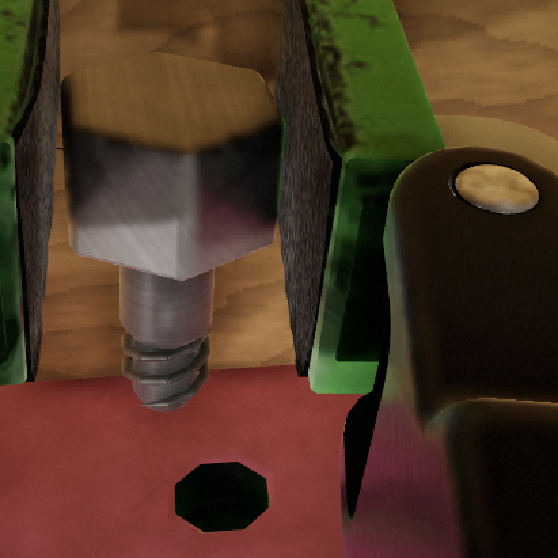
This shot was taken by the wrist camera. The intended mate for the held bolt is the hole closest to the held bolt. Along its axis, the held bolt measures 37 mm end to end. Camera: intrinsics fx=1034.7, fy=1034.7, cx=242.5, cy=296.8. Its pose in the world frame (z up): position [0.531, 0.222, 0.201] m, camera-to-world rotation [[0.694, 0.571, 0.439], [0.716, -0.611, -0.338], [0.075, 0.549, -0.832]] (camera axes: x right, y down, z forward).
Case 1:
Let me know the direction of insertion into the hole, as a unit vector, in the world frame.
[0.74, -0.68, -0.03]

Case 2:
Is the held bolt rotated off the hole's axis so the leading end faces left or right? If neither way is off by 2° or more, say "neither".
Left

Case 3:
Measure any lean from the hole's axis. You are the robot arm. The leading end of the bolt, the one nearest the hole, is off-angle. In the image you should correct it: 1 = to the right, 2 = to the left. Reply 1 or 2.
1

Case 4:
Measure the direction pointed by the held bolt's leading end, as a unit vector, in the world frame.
[0.68, -0.74, -0.03]

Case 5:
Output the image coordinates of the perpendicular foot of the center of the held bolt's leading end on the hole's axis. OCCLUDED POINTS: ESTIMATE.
(216, 397)

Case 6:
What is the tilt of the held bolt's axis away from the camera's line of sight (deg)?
50°

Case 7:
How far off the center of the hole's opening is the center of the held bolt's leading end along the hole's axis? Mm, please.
15 mm

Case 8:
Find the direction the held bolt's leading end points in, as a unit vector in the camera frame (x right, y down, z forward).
[-0.06, 0.82, 0.57]

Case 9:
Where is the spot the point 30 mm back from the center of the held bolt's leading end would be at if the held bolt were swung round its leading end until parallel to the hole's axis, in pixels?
(143, 162)

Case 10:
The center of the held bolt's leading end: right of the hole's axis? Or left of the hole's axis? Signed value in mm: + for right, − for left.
-6

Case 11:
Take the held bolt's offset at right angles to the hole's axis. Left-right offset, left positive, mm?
6 mm

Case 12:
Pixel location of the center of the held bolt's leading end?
(164, 398)

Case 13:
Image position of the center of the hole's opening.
(221, 491)
